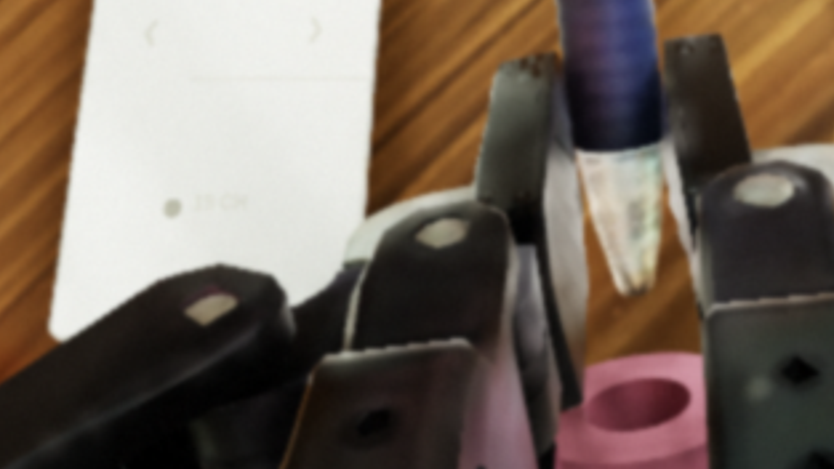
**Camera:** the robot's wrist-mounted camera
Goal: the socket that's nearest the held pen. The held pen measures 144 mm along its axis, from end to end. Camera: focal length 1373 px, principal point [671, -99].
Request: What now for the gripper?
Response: Swing the held pen's rear end 5° away from the camera, pivoting on its leading end. Shift the held pen 1.6 mm left and 4.9 mm towards the camera. Then push it straight in.
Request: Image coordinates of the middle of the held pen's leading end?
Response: [636, 292]
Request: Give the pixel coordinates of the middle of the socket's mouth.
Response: [637, 403]
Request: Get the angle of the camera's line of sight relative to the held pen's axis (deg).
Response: 65
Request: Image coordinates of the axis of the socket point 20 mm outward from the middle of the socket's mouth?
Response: [614, 232]
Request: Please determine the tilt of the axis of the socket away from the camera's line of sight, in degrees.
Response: 66
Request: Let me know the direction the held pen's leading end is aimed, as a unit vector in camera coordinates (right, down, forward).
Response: [0.10, 0.98, 0.16]
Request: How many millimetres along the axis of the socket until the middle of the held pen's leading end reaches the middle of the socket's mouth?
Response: 11.0 mm
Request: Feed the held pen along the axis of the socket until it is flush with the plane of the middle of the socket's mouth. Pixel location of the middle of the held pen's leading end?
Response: [648, 383]
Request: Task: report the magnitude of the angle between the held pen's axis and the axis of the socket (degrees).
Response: 5
